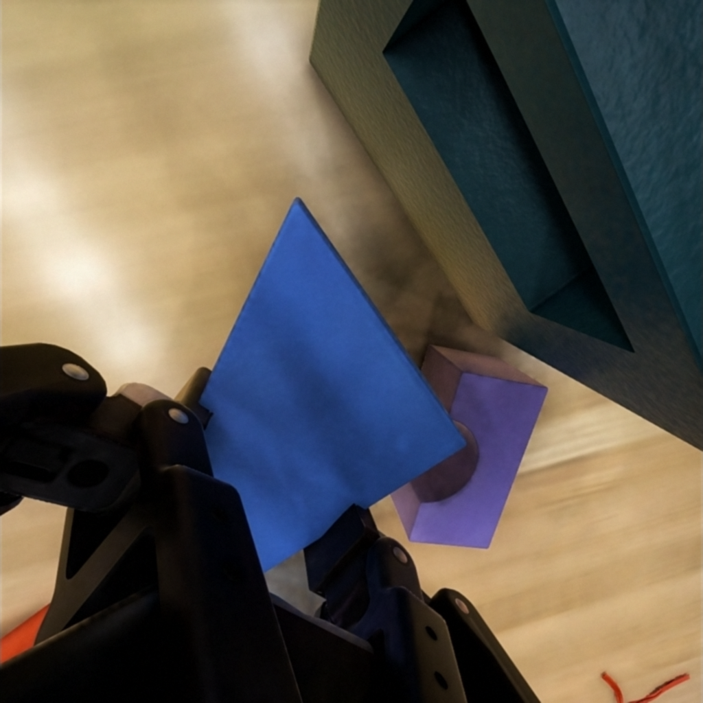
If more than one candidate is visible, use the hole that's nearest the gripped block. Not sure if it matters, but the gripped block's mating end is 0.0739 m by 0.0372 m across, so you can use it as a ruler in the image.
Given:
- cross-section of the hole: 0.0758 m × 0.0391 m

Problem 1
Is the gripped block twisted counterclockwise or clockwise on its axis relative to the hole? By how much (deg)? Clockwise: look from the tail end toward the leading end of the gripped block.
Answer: Clockwise, 2.1°
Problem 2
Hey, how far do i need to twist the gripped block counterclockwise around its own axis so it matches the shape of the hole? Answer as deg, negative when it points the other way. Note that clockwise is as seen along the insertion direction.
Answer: 2.1
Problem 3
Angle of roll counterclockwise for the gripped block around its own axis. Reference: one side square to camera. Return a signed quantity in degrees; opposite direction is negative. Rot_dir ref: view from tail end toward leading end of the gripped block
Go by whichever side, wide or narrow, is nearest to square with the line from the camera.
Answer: -20.2
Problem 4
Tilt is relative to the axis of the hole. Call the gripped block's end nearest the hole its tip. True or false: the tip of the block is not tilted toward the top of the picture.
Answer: True
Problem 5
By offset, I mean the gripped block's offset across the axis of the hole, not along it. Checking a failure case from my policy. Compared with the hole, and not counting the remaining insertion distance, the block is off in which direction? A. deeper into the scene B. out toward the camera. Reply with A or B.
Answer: A
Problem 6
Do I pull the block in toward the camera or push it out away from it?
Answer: Pull it in toward the camera, 22.4 mm.
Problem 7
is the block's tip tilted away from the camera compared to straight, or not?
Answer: no
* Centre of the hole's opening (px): [500, 193]
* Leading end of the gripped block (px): [381, 316]
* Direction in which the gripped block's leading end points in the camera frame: [0.82, -0.56, -0.13]
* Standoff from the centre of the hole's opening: 34.8 mm
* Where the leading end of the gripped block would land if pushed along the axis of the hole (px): [486, 237]
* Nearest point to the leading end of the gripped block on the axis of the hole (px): [369, 292]
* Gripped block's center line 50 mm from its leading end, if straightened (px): [236, 424]
